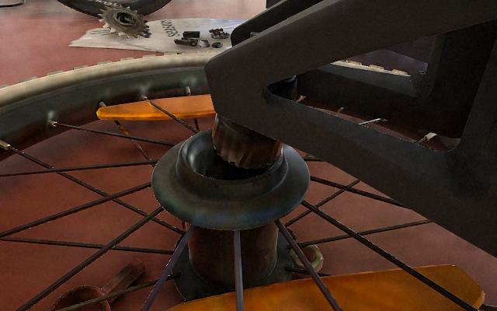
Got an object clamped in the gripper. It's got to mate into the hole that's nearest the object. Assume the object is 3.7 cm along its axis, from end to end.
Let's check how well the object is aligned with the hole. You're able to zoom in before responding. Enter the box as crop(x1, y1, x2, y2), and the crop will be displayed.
crop(120, 70, 320, 270)
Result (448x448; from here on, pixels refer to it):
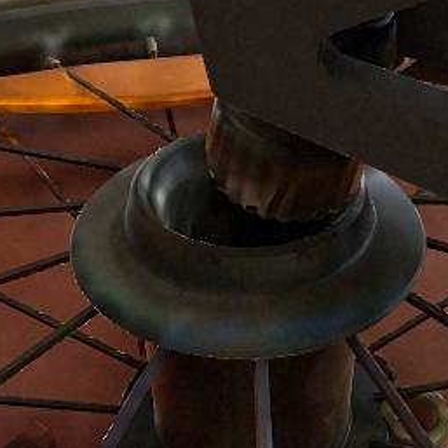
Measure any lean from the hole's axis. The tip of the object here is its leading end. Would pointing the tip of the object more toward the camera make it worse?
No
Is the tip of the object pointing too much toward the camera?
No
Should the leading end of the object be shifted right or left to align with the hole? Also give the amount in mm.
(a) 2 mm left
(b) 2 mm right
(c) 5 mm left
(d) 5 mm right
c
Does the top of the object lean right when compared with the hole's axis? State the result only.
Yes
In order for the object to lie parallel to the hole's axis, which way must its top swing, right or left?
Left
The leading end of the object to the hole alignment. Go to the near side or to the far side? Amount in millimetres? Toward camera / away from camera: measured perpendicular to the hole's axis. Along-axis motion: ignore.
Far side, 5 mm
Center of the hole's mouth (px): x=249, y=178
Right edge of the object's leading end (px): x=352, y=182
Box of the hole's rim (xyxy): [143, 127, 354, 245]
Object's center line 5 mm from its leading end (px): x=286, y=148
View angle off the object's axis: 49°
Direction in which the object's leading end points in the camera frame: [-0.20, 0.71, 0.68]
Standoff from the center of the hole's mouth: 4 mm
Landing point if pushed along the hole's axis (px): x=280, y=195
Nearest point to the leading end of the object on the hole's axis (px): x=249, y=157
